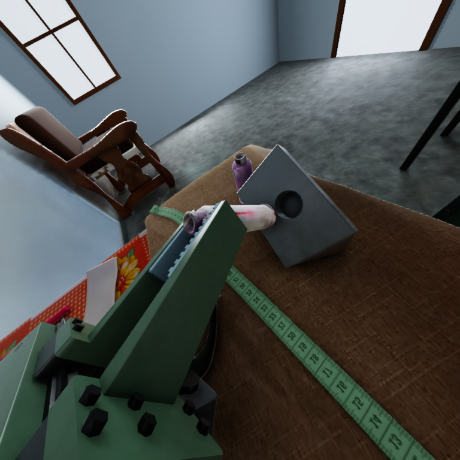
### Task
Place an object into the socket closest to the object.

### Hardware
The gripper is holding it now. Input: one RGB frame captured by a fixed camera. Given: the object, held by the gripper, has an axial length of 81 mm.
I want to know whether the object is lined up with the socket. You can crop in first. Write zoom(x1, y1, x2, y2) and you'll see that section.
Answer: zoom(210, 110, 360, 260)
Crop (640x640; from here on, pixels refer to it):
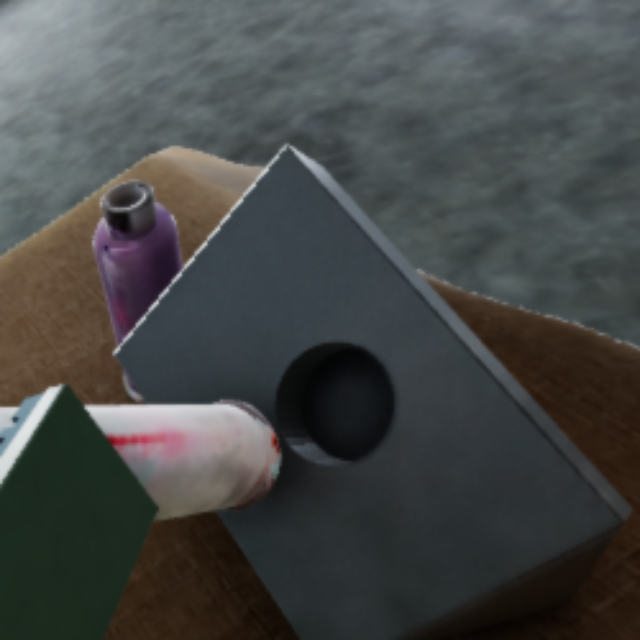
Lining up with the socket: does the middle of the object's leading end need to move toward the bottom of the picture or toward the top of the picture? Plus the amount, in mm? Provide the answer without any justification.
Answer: 10.0 mm up
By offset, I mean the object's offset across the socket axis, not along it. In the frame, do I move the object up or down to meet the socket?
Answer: up
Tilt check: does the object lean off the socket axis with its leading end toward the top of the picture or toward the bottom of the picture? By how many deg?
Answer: 1° down
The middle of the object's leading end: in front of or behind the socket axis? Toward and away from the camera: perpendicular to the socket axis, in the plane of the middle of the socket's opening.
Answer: behind
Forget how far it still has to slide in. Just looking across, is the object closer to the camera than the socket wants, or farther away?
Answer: farther away
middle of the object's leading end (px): (231,455)
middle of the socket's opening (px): (331,404)
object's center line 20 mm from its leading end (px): (179,458)
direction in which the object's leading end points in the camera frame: [0.68, -0.09, 0.73]
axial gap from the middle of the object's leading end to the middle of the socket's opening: 11.0 mm
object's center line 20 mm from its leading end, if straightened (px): (178,460)
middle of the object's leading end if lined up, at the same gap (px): (308,403)
